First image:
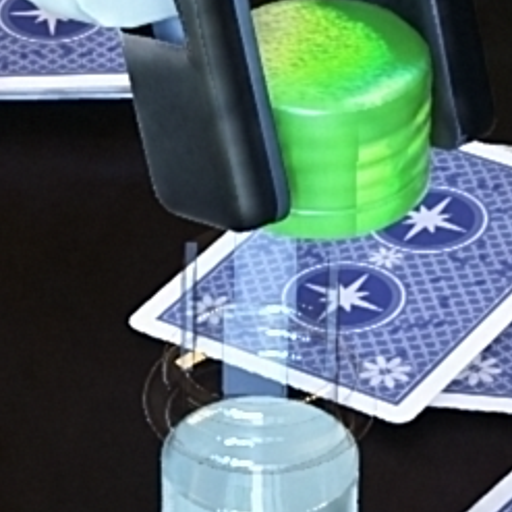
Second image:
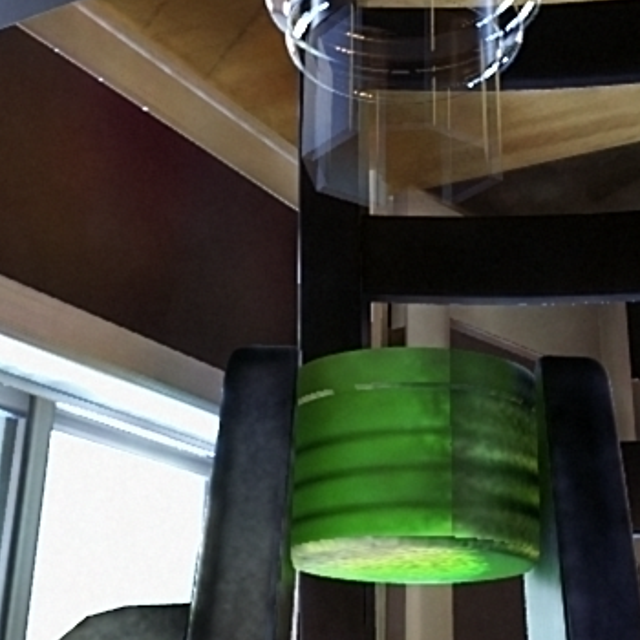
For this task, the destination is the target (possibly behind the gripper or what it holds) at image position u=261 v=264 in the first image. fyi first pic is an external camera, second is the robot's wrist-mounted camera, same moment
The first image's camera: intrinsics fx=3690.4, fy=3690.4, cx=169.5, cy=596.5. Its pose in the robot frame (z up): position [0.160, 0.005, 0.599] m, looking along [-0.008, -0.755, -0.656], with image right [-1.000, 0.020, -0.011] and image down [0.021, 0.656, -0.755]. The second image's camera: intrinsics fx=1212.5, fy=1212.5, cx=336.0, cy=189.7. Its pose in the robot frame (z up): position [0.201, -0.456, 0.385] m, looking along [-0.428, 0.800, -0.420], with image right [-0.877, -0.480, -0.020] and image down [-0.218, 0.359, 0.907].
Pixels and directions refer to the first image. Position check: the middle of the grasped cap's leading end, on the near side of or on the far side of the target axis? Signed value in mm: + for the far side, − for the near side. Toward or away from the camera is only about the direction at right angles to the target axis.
-8.8
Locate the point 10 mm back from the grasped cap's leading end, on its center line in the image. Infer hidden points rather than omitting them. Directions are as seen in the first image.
(320, 105)
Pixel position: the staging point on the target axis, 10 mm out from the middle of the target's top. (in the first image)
(261, 197)
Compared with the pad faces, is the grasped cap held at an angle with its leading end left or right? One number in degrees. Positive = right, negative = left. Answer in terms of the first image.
-1
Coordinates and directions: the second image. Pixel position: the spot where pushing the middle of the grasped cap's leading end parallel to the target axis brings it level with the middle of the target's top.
(410, 214)
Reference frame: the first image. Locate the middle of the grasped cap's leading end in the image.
(319, 178)
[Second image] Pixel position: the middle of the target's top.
(403, 169)
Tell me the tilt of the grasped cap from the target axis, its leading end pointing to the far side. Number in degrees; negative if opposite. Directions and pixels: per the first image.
-1
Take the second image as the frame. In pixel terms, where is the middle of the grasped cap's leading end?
(411, 385)
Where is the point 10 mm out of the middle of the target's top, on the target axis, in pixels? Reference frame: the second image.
(404, 262)
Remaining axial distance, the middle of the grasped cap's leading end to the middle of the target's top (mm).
19.0 mm
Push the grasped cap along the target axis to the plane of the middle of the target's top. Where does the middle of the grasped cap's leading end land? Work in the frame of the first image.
(317, 308)
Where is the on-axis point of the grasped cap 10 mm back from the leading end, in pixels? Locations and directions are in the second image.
(412, 485)
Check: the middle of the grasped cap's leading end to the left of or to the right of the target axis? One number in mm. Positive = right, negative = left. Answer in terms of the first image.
6.9
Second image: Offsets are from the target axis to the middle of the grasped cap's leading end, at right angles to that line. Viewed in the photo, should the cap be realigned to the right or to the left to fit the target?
Left
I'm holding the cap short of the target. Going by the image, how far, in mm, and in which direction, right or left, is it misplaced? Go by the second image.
0.6 mm, right
